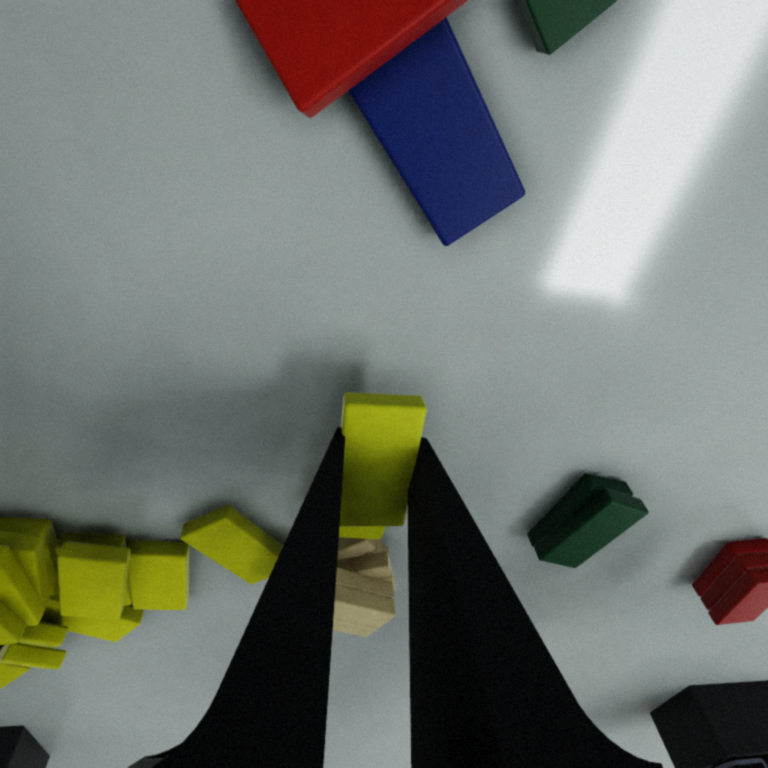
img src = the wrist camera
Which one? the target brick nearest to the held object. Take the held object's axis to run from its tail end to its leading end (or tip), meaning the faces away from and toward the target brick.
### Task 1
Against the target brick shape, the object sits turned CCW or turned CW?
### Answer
CCW
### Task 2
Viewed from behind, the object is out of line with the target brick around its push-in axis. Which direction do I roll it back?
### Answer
Clockwise
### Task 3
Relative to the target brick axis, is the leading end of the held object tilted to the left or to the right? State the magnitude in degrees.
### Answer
left, 2°
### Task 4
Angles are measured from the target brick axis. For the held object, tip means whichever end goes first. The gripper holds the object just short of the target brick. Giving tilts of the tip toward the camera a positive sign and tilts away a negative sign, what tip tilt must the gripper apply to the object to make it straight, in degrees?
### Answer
+10°
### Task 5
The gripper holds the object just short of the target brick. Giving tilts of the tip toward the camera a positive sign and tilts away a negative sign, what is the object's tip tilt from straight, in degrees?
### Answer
-10°
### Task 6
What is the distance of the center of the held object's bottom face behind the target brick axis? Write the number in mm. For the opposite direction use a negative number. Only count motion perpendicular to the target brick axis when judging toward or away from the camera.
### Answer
-29.0
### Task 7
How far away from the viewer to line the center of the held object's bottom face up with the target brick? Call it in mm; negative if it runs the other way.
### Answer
29.0
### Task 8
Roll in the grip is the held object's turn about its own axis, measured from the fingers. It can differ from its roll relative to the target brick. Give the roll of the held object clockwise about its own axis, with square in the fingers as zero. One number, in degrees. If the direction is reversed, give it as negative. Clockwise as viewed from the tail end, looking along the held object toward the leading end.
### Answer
-6
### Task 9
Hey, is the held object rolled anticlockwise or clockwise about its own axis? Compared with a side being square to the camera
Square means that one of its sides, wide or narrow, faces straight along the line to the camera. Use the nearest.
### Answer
clockwise
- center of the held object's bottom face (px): x=374, y=456
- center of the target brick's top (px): x=366, y=503
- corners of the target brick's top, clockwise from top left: x=348, y=457, x=415, y=463, x=381, y=541, x=322, y=537
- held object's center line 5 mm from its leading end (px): x=376, y=467
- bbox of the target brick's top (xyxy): [322, 457, 415, 541]
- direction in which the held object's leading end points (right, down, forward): [-0.13, -0.49, 0.86]
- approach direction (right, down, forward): [-0.10, -0.63, 0.77]
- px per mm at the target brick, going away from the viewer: 1.8
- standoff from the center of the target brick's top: 5.7 mm
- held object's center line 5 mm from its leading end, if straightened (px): x=376, y=469
